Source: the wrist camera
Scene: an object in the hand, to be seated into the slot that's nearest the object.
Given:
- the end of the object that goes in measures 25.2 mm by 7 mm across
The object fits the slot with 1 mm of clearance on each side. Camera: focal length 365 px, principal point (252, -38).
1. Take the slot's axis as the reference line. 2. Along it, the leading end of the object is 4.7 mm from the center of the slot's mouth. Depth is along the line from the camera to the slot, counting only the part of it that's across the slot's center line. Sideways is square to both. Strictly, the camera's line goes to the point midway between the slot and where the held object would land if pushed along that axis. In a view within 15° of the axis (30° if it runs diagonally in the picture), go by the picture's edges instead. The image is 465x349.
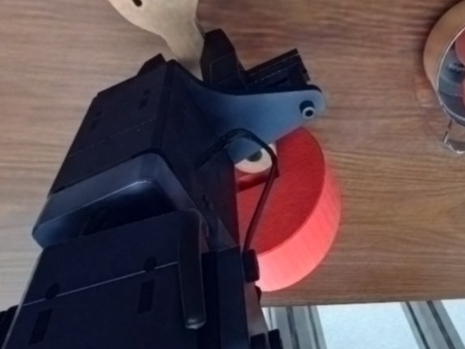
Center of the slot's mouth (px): (256, 178)
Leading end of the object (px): (262, 165)
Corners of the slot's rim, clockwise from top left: (234, 179), (277, 163), (279, 176), (235, 194)
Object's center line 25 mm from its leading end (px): (244, 134)
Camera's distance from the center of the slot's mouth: 24.1 cm
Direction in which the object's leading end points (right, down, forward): [0.41, 0.85, 0.32]
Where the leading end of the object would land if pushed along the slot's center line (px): (265, 171)
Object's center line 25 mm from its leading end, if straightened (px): (244, 134)
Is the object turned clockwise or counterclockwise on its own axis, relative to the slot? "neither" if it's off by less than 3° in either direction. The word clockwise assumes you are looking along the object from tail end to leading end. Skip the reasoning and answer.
neither
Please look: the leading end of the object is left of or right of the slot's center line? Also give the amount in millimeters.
Right, 6.2 mm
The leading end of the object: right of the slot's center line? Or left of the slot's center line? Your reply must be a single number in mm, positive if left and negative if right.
-6.2
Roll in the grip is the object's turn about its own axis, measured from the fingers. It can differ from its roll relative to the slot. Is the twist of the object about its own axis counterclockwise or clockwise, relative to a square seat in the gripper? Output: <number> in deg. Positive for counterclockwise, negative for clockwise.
-3
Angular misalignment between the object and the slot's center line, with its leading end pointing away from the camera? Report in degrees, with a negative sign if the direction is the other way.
-1
